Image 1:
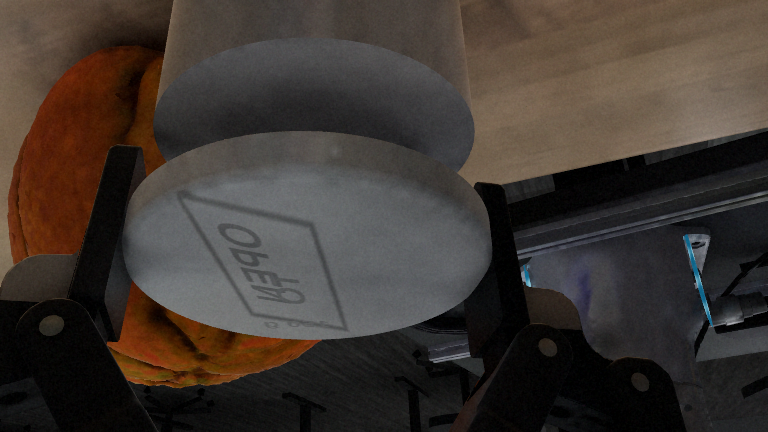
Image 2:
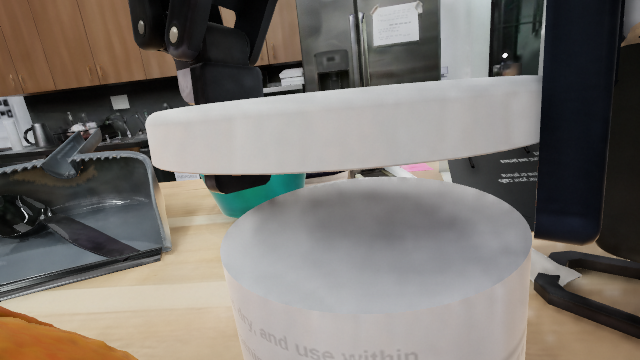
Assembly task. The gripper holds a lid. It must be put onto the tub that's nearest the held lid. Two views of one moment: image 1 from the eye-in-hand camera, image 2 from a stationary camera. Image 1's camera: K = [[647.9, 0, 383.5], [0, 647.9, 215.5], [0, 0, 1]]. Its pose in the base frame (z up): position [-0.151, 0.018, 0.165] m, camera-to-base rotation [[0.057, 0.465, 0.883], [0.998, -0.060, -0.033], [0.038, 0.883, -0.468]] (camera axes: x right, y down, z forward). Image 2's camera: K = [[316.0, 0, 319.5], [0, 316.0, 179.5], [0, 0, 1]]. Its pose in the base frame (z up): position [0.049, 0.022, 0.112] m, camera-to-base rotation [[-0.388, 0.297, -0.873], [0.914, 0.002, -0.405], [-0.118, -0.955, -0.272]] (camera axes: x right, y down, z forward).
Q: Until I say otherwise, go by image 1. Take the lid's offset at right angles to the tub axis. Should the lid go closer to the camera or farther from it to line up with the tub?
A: Closer
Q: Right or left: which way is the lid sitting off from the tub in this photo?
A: left
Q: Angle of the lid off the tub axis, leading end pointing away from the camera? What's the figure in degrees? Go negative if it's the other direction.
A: 3.7
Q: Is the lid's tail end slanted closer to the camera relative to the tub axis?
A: Yes
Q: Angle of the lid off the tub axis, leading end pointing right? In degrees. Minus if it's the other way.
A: 0.3
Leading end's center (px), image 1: (312, 241)
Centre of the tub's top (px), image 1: (317, 148)
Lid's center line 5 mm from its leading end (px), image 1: (312, 261)
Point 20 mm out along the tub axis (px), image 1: (316, 223)
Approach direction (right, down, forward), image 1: [-0.04, -0.88, 0.47]
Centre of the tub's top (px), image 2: (363, 216)
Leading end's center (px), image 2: (343, 138)
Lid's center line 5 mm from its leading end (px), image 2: (341, 116)
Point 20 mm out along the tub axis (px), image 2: (356, 141)
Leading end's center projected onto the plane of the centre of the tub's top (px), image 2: (351, 224)
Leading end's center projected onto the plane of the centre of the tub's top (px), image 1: (314, 160)
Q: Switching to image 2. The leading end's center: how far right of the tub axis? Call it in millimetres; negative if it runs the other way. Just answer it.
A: -3.2
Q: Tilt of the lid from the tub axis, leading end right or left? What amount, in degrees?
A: Left, 1.4°
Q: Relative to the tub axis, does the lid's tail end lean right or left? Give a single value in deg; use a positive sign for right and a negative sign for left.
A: 1.4
